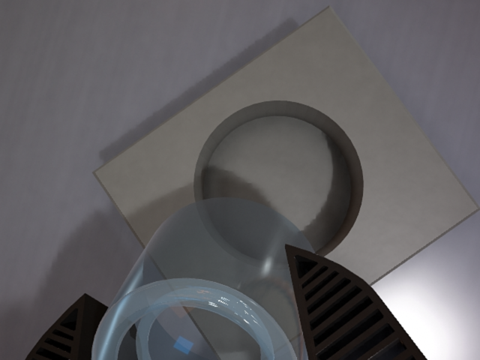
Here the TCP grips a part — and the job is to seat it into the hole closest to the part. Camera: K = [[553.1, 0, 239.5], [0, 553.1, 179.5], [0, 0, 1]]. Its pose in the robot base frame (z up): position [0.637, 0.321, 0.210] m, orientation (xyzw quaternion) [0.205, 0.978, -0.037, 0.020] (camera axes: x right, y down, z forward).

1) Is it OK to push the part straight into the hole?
Not yet. Tilt the part's back end 6.6 degrees to the right and 19.7 degrees toward the top of the picture, pivoting on its bottom. Move the part 13 mm to the right and 28 mm toward the top of the picture. Then slide it straight in.
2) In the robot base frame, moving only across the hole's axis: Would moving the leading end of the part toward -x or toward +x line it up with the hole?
-x
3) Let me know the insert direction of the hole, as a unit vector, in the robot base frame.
[0.00, 0.00, -1.00]
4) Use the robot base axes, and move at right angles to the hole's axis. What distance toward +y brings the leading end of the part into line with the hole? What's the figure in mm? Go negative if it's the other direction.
-21
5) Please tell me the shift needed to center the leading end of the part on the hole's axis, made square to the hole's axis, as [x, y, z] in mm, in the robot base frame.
[-23.3, -20.6, 0.0]
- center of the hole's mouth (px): (277, 184)
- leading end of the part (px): (230, 284)
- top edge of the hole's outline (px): (277, 100)
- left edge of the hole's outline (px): (193, 184)
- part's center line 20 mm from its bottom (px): (215, 322)
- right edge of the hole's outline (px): (363, 184)
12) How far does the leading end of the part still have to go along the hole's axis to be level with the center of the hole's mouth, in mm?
Unclear when looking along the axis: about 9 to 27 mm. A side view would help.
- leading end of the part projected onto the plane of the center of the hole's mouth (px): (234, 277)
